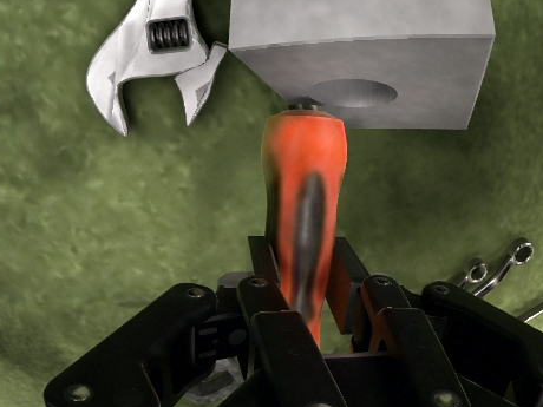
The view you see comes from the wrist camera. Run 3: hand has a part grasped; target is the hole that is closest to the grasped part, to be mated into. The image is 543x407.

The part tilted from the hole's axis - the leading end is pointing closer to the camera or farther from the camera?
closer
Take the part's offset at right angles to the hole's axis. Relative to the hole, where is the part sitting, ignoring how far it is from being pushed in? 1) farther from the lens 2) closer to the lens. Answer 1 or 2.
1
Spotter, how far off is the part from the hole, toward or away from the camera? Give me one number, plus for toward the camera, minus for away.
-4 mm
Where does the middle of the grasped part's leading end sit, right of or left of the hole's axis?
left
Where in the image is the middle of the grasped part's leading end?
[305, 107]
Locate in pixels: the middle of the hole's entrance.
[352, 94]
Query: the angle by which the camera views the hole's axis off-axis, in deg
71.8
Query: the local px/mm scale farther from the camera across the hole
0.9
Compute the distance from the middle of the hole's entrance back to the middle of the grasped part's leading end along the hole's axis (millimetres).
4
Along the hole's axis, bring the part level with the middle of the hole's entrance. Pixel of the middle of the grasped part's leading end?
[305, 95]
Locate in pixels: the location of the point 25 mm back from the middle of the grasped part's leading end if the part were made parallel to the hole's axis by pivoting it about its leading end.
[303, 173]
